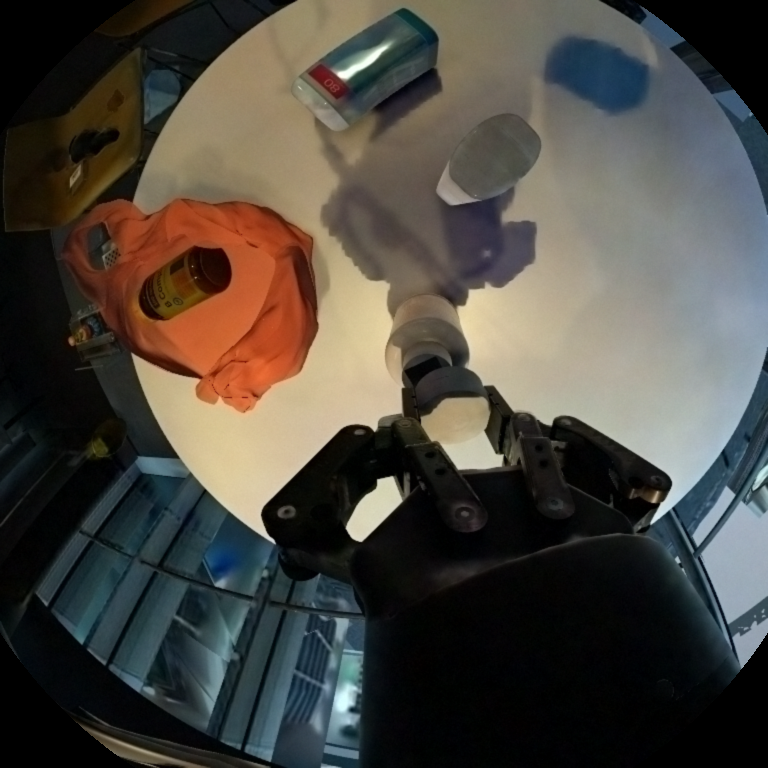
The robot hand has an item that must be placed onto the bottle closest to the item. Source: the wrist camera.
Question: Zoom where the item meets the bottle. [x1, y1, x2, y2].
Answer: [390, 330, 540, 480]
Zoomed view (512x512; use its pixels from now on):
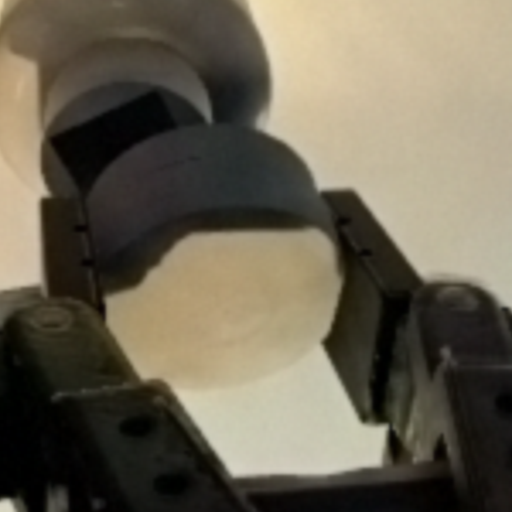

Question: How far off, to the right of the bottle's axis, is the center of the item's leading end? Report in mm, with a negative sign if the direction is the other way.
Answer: 11.3

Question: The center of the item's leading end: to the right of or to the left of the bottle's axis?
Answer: Right
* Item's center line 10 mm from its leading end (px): (210, 264)
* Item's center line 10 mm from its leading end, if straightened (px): (205, 256)
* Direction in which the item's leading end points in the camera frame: [0.01, -0.64, 0.77]
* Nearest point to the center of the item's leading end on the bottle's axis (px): (130, 221)

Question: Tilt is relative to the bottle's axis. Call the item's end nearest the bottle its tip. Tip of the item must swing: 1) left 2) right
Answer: 2

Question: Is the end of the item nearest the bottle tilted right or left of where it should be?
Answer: left
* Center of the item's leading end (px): (201, 220)
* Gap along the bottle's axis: 19.0 mm
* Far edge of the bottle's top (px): (135, 237)
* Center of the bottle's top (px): (129, 162)

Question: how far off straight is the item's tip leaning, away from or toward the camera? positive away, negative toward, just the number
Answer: -10°
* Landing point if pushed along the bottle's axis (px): (193, 161)
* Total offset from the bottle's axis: 11.3 mm
